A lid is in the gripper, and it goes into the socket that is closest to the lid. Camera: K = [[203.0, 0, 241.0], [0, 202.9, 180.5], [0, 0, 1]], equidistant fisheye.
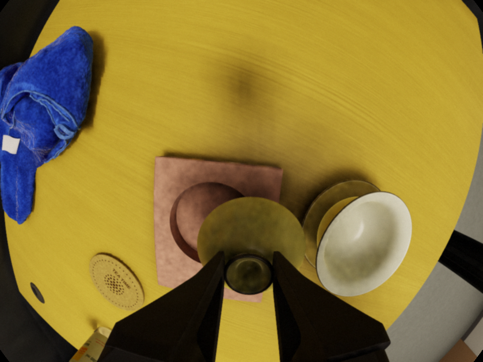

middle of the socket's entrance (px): (212, 227)
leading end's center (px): (251, 249)
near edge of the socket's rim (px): (224, 184)
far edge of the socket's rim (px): (202, 263)
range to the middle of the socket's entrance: 17.8 cm
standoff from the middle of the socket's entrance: 35 mm
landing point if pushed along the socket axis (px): (252, 231)
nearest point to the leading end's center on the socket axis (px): (201, 244)
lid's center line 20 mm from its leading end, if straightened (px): (250, 264)

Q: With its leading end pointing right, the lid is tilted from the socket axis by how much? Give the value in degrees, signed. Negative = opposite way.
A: 1
